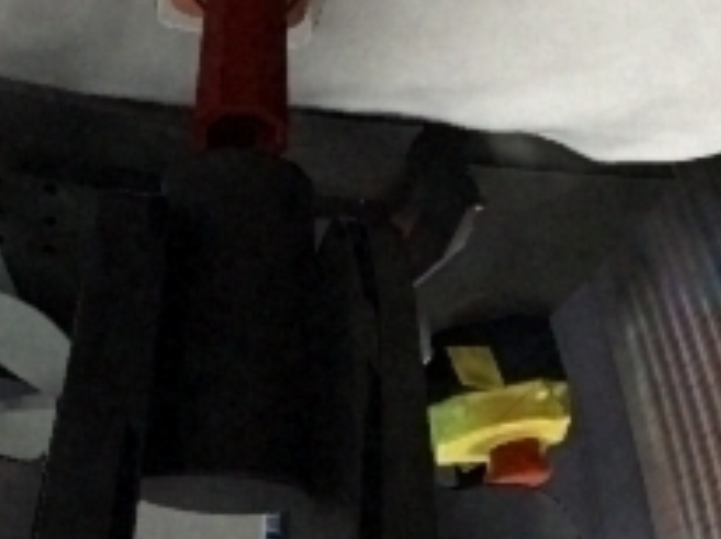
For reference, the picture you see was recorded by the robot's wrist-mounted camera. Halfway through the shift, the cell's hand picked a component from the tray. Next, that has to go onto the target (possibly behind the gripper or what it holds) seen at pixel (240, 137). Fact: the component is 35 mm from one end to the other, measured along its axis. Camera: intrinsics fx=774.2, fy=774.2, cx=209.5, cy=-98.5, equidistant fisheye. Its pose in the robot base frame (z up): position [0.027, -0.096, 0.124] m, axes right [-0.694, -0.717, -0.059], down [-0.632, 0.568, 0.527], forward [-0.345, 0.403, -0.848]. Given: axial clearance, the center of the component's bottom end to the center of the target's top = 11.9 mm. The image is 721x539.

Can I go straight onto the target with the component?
Not yet. Move the component 4.4 mm to the far side. Then push it straight on.
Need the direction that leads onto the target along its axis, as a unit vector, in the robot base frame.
[0.00, 0.00, -1.00]
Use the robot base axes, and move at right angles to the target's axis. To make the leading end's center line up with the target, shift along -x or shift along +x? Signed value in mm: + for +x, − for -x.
-3.2
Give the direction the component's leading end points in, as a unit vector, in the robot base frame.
[0.00, -0.02, -1.00]
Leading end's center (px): (238, 192)
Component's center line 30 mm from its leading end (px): (221, 451)
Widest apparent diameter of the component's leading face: 152 px
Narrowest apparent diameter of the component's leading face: 87 px
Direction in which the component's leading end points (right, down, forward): [0.07, -0.54, 0.84]
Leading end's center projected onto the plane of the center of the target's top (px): (241, 114)
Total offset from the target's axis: 4.4 mm
